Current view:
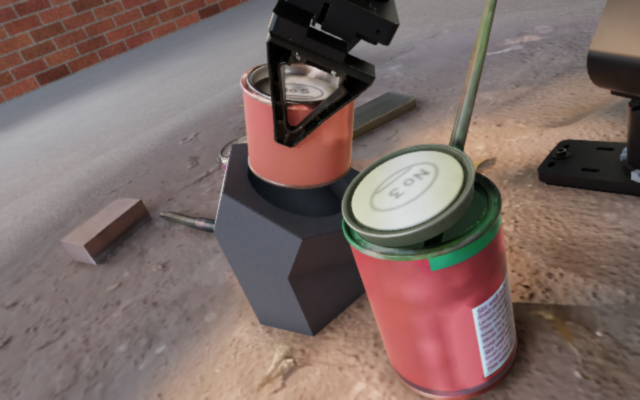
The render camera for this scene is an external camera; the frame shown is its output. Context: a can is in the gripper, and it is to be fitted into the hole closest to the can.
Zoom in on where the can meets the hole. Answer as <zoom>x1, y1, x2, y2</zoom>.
<zoom>190, 20, 430, 260</zoom>
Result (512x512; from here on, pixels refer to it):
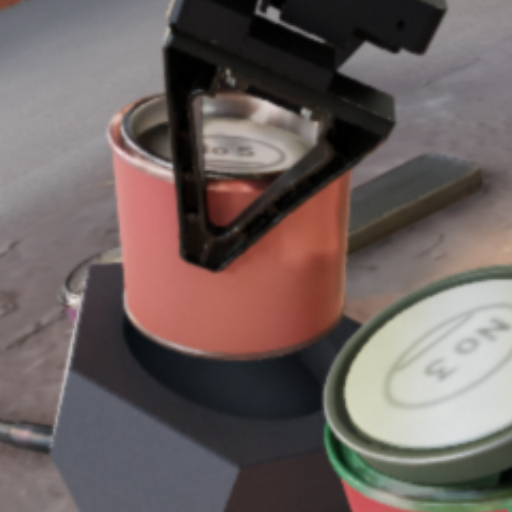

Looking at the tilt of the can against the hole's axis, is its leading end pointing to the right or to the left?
Right

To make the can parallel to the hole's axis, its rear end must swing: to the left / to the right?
Right

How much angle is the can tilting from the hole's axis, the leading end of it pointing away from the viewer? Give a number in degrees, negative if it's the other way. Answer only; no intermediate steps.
2

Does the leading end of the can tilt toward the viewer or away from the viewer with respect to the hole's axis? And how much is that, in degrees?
Away, 2°

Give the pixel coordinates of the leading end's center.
(235, 297)

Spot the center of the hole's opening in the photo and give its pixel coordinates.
(235, 345)

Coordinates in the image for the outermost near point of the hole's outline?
(213, 412)

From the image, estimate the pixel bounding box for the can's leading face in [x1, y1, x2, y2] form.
[123, 245, 345, 360]

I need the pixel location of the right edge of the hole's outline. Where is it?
(342, 381)

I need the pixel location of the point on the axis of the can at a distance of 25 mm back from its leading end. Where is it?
(235, 236)

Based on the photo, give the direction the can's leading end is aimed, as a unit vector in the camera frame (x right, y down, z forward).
[-0.03, 0.80, 0.60]

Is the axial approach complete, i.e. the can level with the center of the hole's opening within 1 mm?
No

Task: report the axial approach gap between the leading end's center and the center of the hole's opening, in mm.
19.7 mm

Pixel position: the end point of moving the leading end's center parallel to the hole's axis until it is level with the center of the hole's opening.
(221, 340)

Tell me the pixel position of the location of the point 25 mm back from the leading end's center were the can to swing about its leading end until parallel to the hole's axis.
(254, 239)

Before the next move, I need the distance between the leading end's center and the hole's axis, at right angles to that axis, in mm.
5.6 mm
